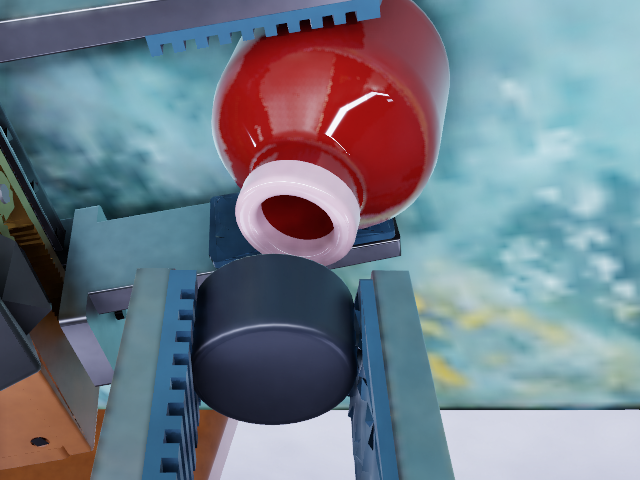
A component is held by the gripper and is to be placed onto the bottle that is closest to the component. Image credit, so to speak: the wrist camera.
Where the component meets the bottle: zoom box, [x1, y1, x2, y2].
[130, 130, 420, 420]
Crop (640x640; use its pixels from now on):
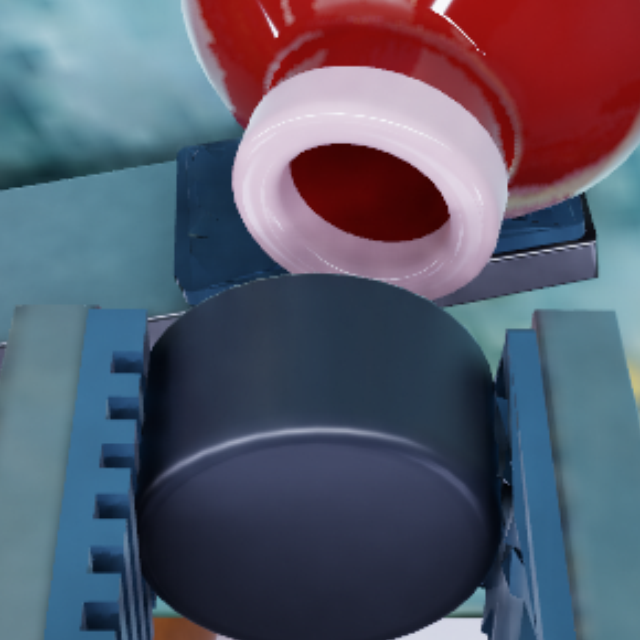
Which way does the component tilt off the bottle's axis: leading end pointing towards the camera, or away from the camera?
away
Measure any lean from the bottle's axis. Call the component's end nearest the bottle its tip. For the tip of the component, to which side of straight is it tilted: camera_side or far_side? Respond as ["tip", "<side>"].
["tip", "far_side"]
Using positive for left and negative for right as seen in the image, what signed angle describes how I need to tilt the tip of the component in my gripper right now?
-13°
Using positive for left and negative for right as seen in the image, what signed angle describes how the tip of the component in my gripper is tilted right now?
13°
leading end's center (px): (317, 397)
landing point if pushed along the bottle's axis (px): (370, 233)
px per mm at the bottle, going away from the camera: 8.5
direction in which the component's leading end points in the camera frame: [-0.04, -0.68, 0.73]
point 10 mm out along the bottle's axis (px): (329, 309)
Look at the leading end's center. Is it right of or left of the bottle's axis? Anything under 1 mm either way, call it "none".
right
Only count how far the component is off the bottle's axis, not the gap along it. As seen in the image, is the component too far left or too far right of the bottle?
Too far right
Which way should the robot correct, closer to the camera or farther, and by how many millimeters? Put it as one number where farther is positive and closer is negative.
-2 mm
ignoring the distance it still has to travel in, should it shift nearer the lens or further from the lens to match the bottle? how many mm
nearer the lens, 2 mm
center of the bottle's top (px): (359, 216)
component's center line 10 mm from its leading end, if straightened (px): (281, 509)
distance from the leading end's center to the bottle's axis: 2 mm
